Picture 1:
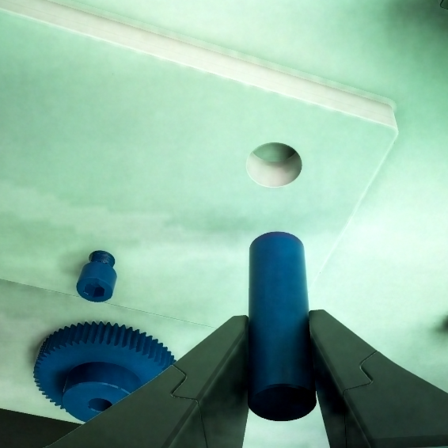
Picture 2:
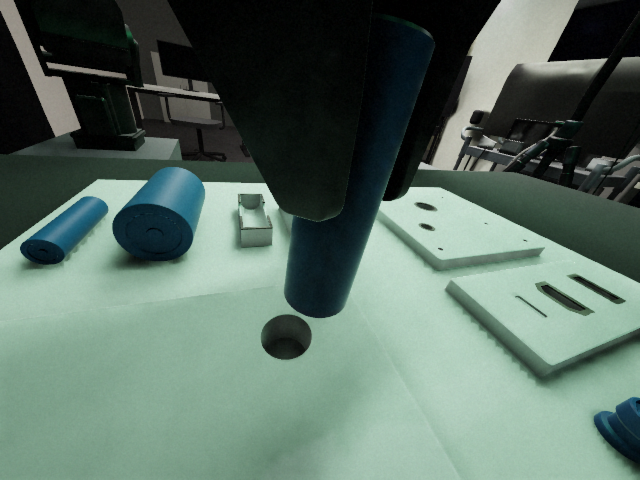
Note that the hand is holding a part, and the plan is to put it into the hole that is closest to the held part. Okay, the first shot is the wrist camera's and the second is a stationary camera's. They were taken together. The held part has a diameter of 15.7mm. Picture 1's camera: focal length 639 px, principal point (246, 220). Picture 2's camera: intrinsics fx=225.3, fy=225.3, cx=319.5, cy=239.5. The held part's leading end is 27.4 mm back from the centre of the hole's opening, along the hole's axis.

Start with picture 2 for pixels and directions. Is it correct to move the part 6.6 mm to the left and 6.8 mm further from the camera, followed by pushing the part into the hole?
Not yet. Tilt the part's tail end 2° to the left, pivoting on its leading end. Then make that move, and push it straight in.
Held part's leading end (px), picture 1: (276, 250)
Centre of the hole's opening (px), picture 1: (274, 165)
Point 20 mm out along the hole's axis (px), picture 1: (274, 207)
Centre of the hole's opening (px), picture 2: (286, 334)
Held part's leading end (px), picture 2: (315, 292)
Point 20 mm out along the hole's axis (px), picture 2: (290, 291)
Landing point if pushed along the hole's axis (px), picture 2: (304, 356)
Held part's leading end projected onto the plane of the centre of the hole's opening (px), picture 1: (276, 189)

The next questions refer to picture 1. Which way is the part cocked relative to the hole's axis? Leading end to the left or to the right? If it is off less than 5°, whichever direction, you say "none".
none

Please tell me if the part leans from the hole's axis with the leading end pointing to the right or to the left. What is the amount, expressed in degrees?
Left, 1°
